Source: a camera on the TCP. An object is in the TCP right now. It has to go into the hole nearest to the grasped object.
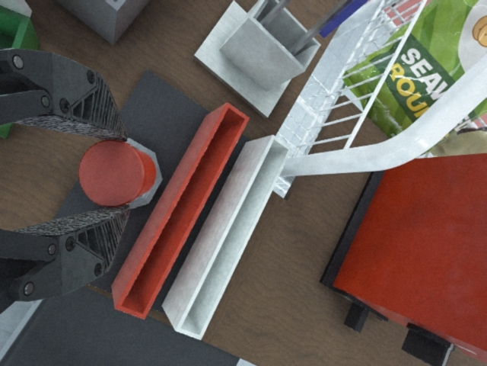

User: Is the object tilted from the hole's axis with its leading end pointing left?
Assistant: no
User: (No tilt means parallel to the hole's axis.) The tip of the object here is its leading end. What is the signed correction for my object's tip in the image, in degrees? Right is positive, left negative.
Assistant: -28.3°
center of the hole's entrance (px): (125, 174)
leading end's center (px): (133, 173)
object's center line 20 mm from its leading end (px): (121, 173)
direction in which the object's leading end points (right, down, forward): [0.07, -0.04, 1.00]
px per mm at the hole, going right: 1.4
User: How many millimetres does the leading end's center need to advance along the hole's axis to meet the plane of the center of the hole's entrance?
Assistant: Can't tell exactly from nearly end-on: probably 23 to 51 mm. A side view would help.
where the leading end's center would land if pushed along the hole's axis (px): (129, 174)
